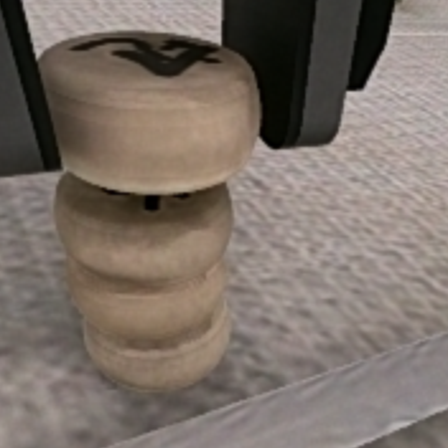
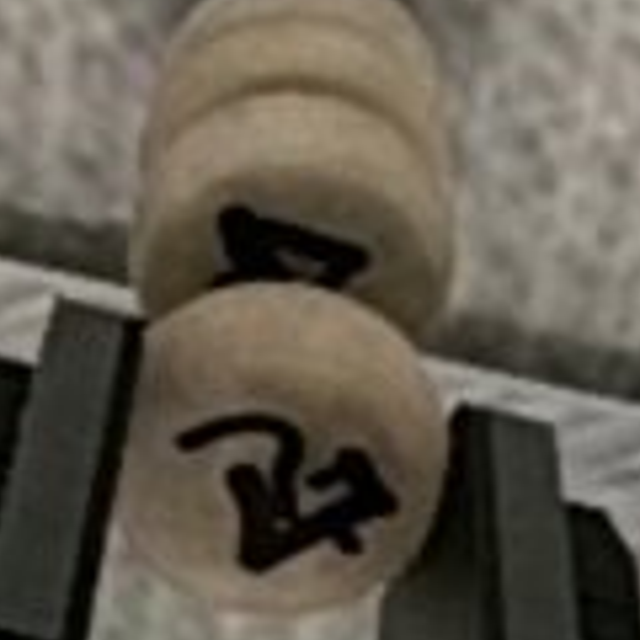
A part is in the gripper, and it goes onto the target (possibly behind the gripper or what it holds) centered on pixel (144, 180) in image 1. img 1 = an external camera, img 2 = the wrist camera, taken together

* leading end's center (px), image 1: x=158, y=152
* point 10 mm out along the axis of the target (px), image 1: x=136, y=109
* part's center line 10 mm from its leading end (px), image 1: x=150, y=68
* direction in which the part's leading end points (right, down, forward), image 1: [-0.10, 0.72, 0.68]
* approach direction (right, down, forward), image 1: [-0.12, 0.72, 0.69]
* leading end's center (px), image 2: x=278, y=406
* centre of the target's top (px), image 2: x=289, y=295
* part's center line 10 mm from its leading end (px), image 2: x=271, y=490
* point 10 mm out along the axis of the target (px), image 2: x=283, y=373
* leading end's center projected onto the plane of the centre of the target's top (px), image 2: x=282, y=355
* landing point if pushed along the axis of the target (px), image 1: x=162, y=198
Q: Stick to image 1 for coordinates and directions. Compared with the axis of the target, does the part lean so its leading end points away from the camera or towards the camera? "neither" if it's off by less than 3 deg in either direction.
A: neither
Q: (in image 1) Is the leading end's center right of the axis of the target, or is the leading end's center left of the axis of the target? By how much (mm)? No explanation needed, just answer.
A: right, 2 mm
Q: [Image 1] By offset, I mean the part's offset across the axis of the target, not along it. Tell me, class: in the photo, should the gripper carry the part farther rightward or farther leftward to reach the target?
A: It should carry it farther leftward.
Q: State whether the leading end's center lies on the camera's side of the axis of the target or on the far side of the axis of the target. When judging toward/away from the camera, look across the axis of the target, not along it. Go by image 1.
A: camera's side
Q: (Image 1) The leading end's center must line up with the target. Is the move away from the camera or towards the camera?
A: away
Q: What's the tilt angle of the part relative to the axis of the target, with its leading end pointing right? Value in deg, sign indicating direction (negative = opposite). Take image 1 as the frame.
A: 1
